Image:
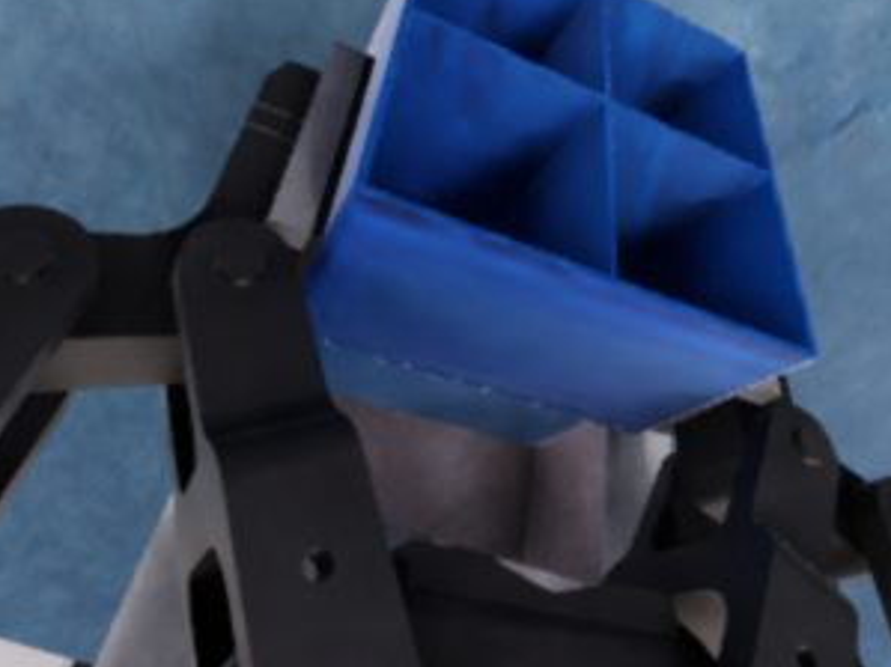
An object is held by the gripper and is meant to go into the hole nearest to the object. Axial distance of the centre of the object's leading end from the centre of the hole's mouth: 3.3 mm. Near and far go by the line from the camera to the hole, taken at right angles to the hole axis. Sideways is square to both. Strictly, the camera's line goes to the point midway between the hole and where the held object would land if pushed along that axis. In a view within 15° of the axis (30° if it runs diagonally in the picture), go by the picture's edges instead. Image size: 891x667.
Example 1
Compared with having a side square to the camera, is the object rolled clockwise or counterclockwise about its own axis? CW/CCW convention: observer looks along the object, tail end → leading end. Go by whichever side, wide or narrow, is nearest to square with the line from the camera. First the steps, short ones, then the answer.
Across its leading end, its midline runs from [307, 234] to [564, 321]
Square to the camera, that would run from [340, 186] to [549, 376]
So it's rolled about 28° counterclockwise
=> counterclockwise
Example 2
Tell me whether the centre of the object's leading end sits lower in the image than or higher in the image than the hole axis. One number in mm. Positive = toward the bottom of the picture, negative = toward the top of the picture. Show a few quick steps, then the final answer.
Leading end at [444, 280], hole at [475, 373]
Gap along the axis ≈ 3.3 mm
Pushed straight in, it lands at [438, 287]
Its miss has a component of 86.7 px toward the top of the picture
Scale that way ≈ 4.77 px/mm
Offset = 86.7 / 4.77 = 18.2 mm
=> -18.2
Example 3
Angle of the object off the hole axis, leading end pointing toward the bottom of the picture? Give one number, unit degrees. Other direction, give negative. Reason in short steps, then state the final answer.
Leading end at [444, 280]
50 mm back along its center line: [572, 138]
If it were straight, that would be at [568, 135]
The difference has a component of 4.9 px toward the bottom of the picture
At about 6.41 px/mm, that's 4.9 / 6.41 = 0.8 mm
Its tail end leans asin(0.8 / 50) = 1° that way, so its leading end points toward the top of the picture
=> -1
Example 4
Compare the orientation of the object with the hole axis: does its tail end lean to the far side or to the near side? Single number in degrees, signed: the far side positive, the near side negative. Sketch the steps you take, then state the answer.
If it were straight, the object would be seen about 36° from end-on
It's seen about 36° from end-on
Its tail end leans 36 - 36 = 0°
=> 0
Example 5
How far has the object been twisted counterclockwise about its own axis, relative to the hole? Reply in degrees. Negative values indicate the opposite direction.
4
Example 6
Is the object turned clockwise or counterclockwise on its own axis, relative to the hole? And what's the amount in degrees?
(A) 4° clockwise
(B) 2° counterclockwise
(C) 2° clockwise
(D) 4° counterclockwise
D
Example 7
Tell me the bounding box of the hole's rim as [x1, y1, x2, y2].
[266, 196, 611, 588]
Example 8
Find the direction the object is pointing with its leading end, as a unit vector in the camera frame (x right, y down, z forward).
[-0.43, 0.52, 0.74]
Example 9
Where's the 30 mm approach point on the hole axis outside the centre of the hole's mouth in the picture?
[549, 312]
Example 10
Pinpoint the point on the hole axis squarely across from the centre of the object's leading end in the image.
[481, 367]
